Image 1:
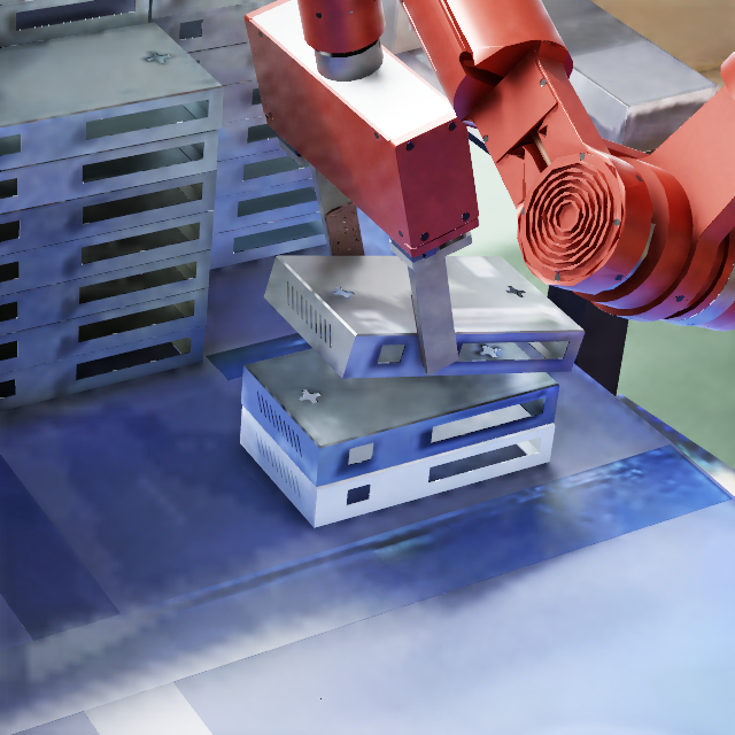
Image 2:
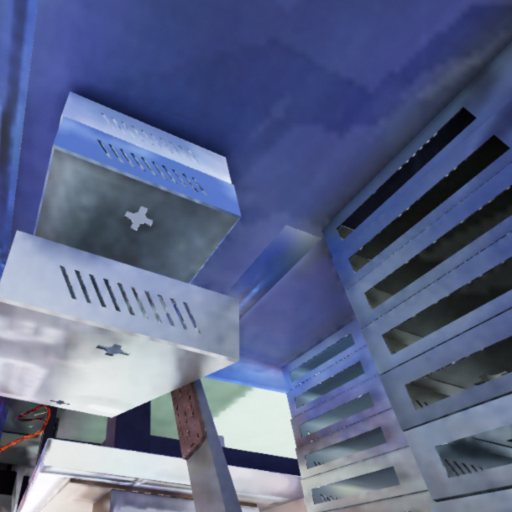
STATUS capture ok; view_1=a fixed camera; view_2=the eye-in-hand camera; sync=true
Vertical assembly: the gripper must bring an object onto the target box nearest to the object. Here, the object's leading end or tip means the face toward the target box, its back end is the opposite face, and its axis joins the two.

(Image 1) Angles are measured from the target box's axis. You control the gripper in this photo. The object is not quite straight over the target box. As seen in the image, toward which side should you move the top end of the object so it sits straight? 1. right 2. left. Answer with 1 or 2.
2
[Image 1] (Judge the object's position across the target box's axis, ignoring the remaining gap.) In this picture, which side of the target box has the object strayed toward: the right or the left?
It has strayed toward the right.
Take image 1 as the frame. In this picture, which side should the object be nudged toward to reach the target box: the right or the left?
It should be nudged toward the left.
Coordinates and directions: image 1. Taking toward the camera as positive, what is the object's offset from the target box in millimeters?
-1.5 mm
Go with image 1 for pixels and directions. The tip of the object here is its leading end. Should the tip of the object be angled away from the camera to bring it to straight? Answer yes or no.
yes
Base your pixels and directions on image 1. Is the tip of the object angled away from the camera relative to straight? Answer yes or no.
no
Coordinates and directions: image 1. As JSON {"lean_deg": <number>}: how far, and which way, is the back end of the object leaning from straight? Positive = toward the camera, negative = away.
{"lean_deg": -7}
